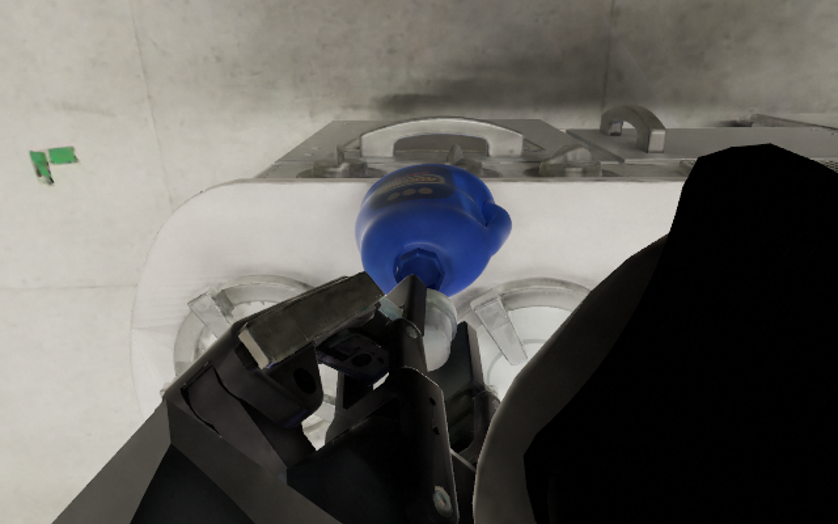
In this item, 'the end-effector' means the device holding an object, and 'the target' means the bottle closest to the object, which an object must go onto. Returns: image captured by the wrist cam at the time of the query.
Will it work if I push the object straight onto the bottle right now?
No. Swing the object's rear end 7° nearer to the camera, pivoting on its leading end. Shift the object 2.0 mm to the left and 11.8 mm nearer to the camera. Then guide it straight on.
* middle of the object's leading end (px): (424,314)
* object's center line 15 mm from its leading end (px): (423,337)
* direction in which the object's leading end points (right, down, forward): [0.10, -0.50, 0.86]
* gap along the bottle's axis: 10.7 mm
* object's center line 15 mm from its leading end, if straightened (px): (424,332)
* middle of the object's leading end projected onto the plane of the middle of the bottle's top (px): (424,303)
